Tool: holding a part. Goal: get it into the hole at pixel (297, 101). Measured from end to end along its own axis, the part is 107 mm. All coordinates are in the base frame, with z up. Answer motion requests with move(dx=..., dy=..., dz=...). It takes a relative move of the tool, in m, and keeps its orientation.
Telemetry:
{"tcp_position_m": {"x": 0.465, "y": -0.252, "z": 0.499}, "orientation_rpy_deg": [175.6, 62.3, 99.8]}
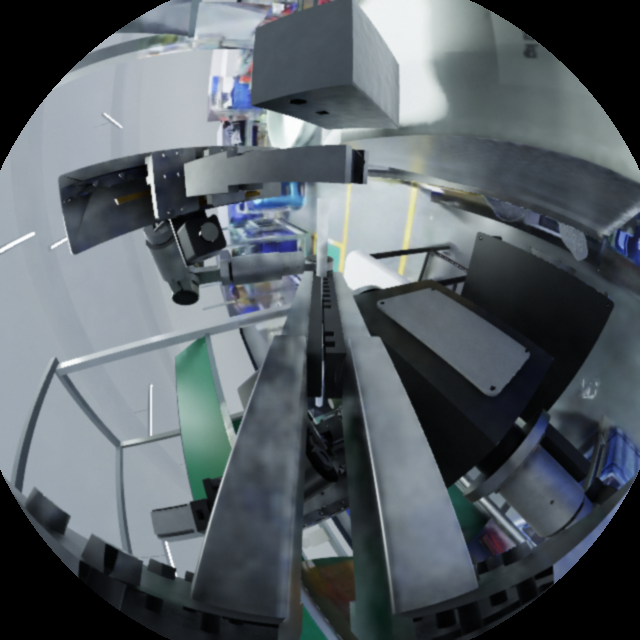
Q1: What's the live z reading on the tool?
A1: 0.499
